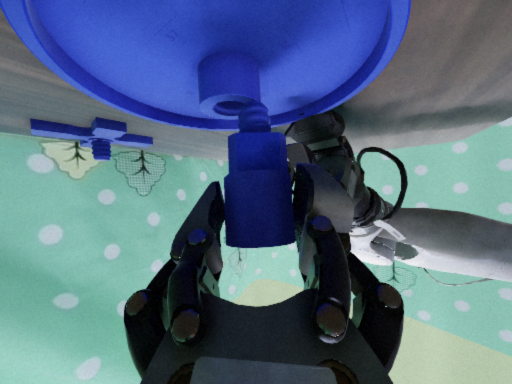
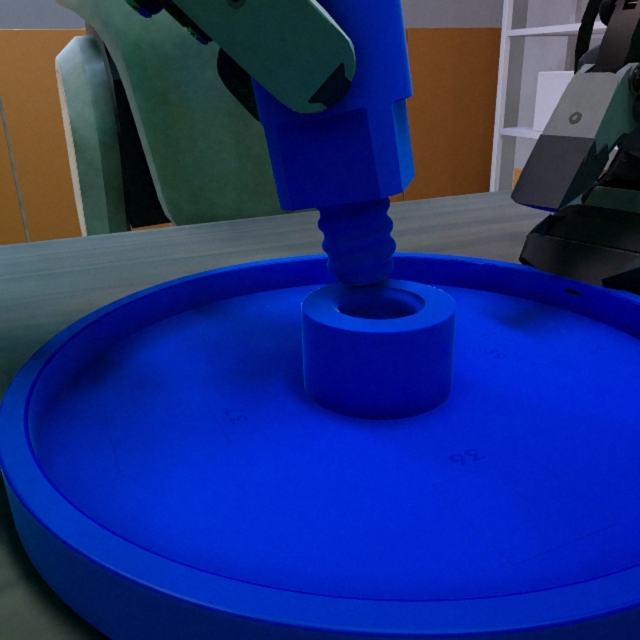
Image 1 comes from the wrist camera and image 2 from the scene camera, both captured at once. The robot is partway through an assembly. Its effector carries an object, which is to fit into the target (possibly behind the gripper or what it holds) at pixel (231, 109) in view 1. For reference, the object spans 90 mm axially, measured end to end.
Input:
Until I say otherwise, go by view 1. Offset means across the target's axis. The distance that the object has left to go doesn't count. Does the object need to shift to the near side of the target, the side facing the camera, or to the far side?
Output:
far
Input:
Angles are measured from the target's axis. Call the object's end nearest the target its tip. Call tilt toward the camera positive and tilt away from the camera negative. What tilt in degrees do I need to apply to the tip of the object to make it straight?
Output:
+9°
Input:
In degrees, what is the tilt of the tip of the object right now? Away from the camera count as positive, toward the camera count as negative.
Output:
+9°
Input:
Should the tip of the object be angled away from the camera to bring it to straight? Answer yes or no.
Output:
no
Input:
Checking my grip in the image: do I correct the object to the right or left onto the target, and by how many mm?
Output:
Left, 16 mm
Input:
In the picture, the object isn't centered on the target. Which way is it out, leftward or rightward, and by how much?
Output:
Rightward, 16 mm
